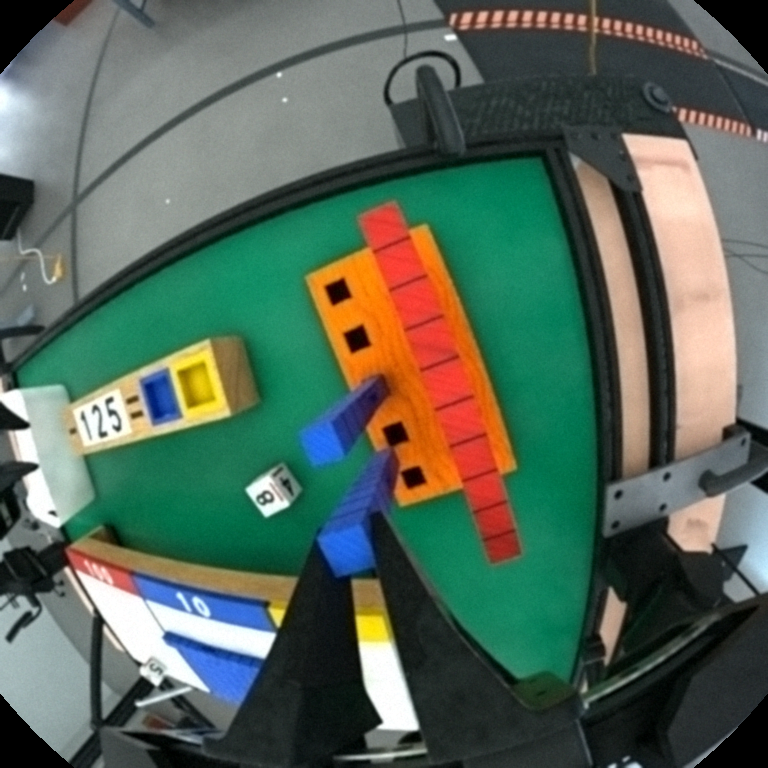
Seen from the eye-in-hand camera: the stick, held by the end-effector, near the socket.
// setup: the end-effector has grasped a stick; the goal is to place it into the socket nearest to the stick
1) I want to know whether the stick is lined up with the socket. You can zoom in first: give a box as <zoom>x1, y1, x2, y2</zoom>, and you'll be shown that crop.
<zoom>350, 400, 460, 510</zoom>
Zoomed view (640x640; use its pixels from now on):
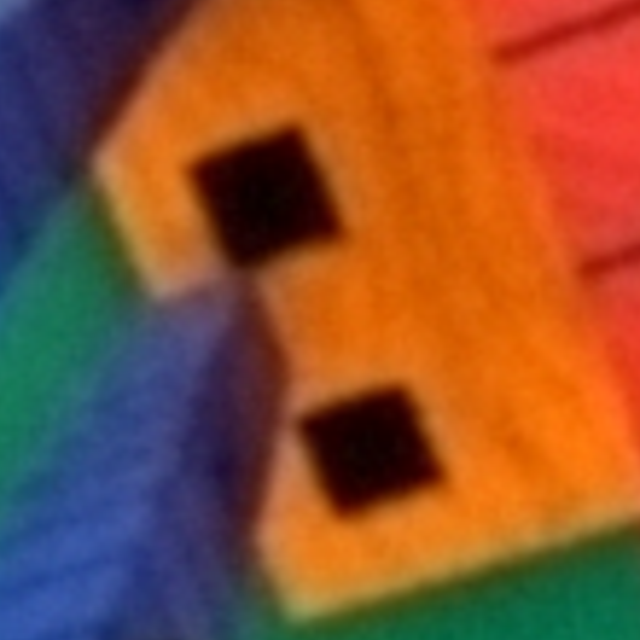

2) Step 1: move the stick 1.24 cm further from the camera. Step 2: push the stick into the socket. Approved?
No. That move goes the wrong way. Tilt the stick's back end 12 degrees further from the camera, pivoting on its leading end. Shift the stick 1.24 cm nearer to the camera. Then guide it straight in.
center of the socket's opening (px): (265, 200)
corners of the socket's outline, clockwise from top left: (178, 161), (303, 118), (352, 239), (228, 280)
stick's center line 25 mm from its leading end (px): (197, 384)
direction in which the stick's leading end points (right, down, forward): [0.09, 0.02, 1.00]
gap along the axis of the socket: 1.59 cm
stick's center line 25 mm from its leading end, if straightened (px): (182, 427)
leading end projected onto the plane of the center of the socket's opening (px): (235, 289)
